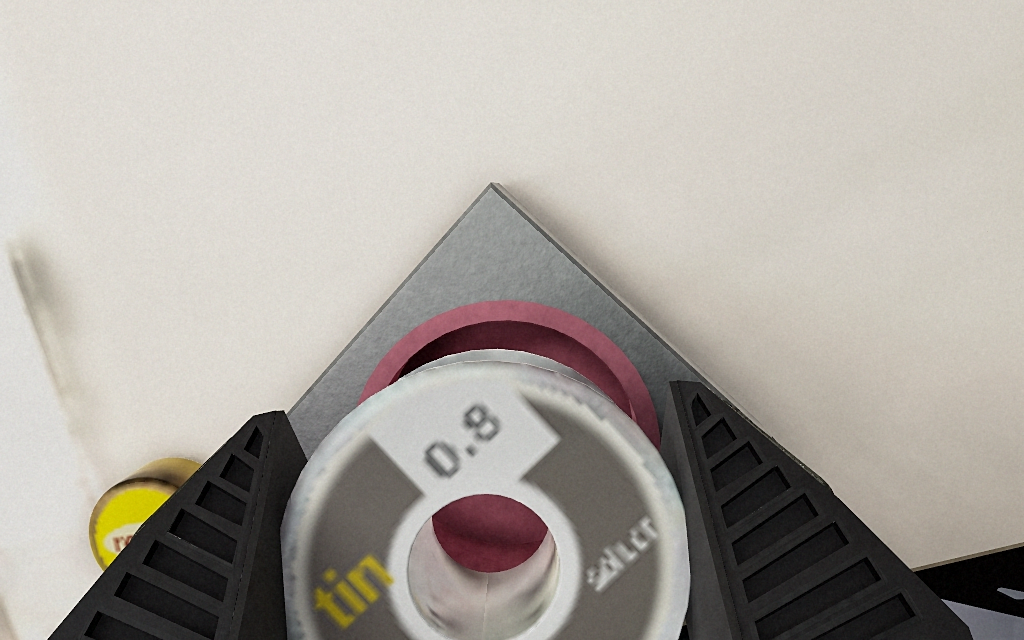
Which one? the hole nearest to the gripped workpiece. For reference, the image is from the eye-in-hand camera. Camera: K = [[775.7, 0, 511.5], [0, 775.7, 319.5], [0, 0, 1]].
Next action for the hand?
Tilt the gripped workpiece's back end 2° left and 9° away from the camera, pivoting on its leading end. Then slide it straight in.
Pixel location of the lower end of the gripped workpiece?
(491, 511)
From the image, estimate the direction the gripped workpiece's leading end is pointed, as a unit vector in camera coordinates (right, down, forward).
[-0.01, -0.01, 1.00]
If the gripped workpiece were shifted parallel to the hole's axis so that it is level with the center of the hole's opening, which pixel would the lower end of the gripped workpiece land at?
(502, 454)
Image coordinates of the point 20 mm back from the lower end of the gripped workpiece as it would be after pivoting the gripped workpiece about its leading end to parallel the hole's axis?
(480, 566)
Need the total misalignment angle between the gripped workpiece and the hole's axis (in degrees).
10°
